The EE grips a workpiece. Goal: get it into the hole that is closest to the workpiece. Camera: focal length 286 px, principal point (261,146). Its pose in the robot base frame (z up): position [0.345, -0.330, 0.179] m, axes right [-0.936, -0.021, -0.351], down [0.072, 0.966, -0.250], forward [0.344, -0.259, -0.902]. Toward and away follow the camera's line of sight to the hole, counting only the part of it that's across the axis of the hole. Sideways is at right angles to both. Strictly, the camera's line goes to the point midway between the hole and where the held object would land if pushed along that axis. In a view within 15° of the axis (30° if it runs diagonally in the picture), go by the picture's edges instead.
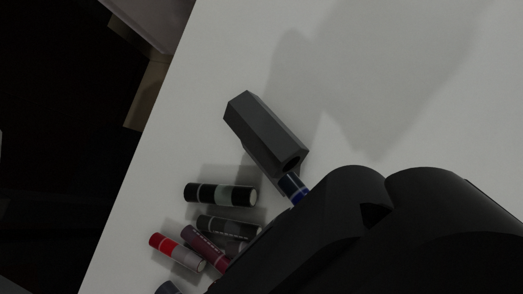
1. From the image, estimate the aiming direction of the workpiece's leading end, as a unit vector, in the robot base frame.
[0.64, -0.77, 0.00]
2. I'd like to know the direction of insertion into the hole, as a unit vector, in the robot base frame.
[0.65, -0.76, 0.00]
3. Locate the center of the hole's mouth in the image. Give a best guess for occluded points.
(291,164)
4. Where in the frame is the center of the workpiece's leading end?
(284,176)
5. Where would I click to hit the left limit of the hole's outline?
(282,172)
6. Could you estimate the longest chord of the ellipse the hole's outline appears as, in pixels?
23
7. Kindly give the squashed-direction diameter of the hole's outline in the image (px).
7
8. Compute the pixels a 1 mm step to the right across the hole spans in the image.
2.0
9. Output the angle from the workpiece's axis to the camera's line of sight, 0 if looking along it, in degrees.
73
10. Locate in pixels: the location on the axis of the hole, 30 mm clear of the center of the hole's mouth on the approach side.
(333,211)
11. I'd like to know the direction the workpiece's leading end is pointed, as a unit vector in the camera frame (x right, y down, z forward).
[-0.58, -0.70, 0.42]
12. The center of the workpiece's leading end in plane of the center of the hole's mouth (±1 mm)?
no
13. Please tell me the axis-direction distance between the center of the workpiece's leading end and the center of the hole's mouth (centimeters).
0.3
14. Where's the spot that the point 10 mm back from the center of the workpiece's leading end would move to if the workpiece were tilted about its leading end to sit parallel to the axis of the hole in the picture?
(297,192)
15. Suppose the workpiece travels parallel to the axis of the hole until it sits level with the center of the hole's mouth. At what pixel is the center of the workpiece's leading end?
(280,172)
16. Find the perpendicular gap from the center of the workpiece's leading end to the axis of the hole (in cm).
0.7
